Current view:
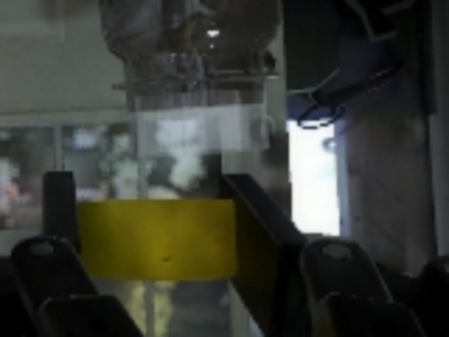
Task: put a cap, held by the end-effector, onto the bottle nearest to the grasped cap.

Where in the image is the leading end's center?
(153, 201)
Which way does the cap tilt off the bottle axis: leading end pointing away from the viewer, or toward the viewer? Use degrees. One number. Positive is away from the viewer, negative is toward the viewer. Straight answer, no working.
8
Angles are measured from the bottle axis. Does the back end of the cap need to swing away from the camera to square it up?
Yes
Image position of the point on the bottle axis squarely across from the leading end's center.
(199, 202)
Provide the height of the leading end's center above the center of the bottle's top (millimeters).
10.7 mm
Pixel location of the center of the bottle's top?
(197, 153)
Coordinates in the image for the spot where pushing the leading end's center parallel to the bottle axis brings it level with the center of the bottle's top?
(151, 154)
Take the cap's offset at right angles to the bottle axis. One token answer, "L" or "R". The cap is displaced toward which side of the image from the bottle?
L
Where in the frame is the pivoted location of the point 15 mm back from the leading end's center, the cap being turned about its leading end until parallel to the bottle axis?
(157, 268)
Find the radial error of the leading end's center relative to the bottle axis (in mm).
10.8 mm
